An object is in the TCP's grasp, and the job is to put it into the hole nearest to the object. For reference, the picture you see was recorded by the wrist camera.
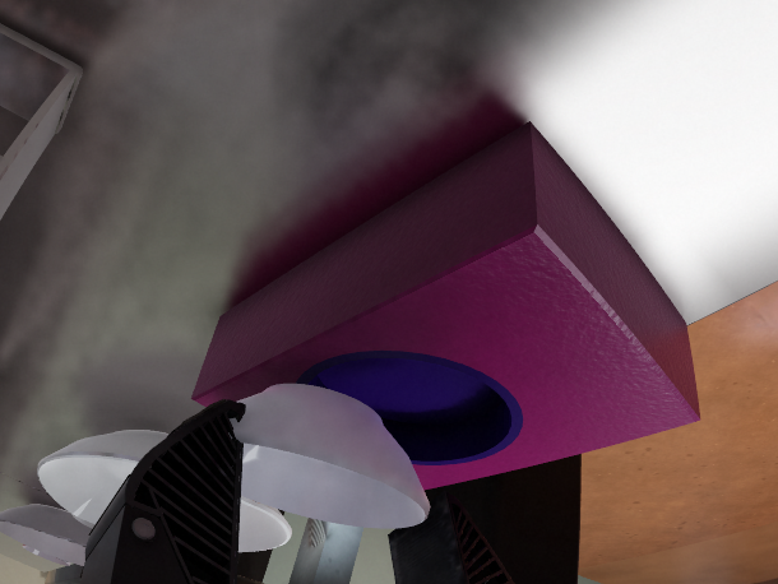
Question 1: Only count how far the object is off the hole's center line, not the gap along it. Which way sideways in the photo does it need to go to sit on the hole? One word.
right

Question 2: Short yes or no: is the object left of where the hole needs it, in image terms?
Yes

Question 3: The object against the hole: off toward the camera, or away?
toward the camera

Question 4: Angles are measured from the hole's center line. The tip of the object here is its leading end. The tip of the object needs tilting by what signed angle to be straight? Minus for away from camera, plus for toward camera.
-6°

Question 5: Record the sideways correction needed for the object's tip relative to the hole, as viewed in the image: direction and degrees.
Left, 3°

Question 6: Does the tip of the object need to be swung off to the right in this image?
No.

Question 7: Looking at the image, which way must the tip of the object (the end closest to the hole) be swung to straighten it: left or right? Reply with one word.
left
